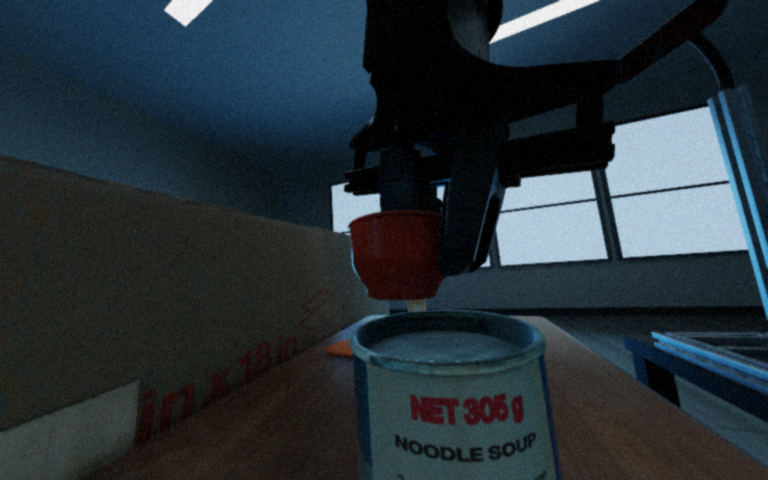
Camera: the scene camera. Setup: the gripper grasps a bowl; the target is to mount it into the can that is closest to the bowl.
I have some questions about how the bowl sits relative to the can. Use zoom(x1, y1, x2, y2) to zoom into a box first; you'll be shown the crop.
zoom(310, 100, 690, 480)
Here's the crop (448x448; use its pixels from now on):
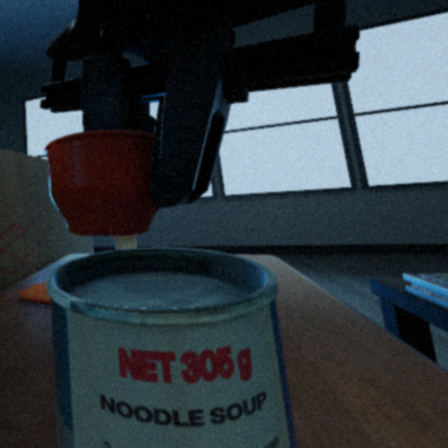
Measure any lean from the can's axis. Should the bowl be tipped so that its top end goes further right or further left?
left
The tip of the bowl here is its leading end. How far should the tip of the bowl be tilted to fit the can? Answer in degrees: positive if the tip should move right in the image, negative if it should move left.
+3°
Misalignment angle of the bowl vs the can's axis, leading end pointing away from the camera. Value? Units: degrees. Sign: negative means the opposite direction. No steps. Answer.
-5
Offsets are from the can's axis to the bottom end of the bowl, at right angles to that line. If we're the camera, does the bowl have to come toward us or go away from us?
toward us
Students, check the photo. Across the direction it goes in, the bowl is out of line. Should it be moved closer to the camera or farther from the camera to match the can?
Closer
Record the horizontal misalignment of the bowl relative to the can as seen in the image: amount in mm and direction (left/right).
13 mm left
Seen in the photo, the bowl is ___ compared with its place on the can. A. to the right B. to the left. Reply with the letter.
B
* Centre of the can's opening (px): [150, 267]
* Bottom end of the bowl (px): [108, 234]
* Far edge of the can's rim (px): [143, 248]
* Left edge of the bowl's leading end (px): [70, 234]
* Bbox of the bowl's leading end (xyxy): [69, 232, 149, 236]
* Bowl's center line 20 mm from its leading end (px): [107, 179]
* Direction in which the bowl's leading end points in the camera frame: [0.01, 0.98, -0.20]
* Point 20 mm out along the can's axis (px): [144, 202]
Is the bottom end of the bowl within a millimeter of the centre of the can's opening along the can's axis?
No
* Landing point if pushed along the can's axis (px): [111, 260]
